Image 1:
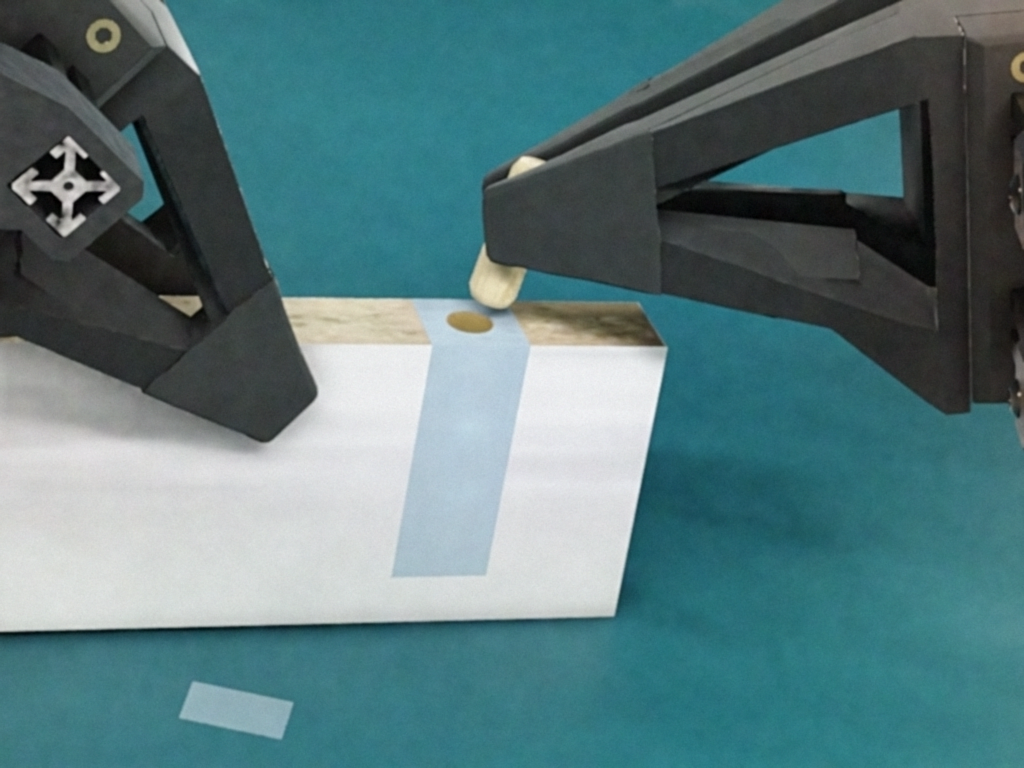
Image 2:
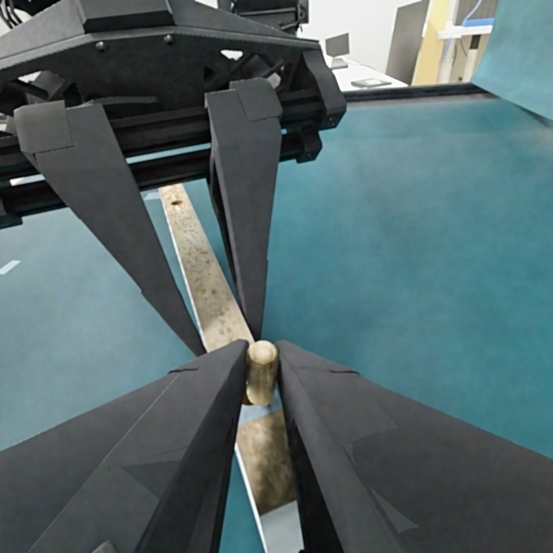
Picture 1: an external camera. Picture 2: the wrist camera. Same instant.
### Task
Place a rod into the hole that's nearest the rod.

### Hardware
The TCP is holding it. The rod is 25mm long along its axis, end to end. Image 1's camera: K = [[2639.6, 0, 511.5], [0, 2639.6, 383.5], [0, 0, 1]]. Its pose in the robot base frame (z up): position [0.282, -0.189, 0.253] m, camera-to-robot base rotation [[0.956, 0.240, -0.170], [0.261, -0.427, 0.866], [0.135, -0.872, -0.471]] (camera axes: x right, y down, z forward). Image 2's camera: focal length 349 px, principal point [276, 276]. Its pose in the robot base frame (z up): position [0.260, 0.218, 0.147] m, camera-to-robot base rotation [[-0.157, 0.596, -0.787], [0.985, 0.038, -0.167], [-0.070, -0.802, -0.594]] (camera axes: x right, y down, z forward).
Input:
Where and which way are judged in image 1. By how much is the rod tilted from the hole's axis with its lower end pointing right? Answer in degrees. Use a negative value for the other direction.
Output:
-11
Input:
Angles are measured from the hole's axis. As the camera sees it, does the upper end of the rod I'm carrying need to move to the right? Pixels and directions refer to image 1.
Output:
No
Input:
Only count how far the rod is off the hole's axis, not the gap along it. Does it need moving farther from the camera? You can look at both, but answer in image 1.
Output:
No.
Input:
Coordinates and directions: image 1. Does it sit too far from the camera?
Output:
Yes.
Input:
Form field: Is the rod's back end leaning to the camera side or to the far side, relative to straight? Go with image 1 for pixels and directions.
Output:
The back end leans 6° to the far side.
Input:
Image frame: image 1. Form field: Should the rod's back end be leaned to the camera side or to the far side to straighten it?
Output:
The back end should be leaned 6° to the camera side.
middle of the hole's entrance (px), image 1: [469, 322]
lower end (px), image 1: [489, 299]
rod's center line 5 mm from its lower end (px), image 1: [499, 272]
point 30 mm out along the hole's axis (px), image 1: [493, 157]
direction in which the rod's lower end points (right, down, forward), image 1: [-0.33, 0.87, 0.36]
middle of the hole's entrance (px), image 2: [249, 394]
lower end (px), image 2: [261, 395]
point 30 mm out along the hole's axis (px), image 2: [236, 324]
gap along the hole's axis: 2.9 mm
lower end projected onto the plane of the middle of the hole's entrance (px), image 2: [262, 400]
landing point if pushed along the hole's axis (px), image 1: [487, 314]
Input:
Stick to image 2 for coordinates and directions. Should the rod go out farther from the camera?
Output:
Yes
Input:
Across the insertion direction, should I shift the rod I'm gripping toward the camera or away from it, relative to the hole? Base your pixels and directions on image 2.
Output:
I should shift it away from the camera.
